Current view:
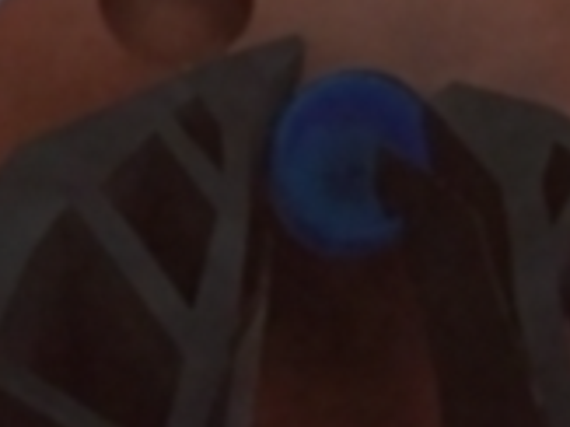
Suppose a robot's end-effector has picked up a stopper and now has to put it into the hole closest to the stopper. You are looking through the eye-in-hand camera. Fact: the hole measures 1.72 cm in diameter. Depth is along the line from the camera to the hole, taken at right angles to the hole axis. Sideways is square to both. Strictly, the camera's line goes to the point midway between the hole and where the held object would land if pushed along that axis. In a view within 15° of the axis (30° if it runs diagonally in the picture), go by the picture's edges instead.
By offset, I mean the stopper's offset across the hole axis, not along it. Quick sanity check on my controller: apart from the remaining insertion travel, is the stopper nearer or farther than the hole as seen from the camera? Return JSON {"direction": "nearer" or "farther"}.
{"direction": "nearer"}
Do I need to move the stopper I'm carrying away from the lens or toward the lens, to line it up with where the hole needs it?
I need to move it away from the lens.
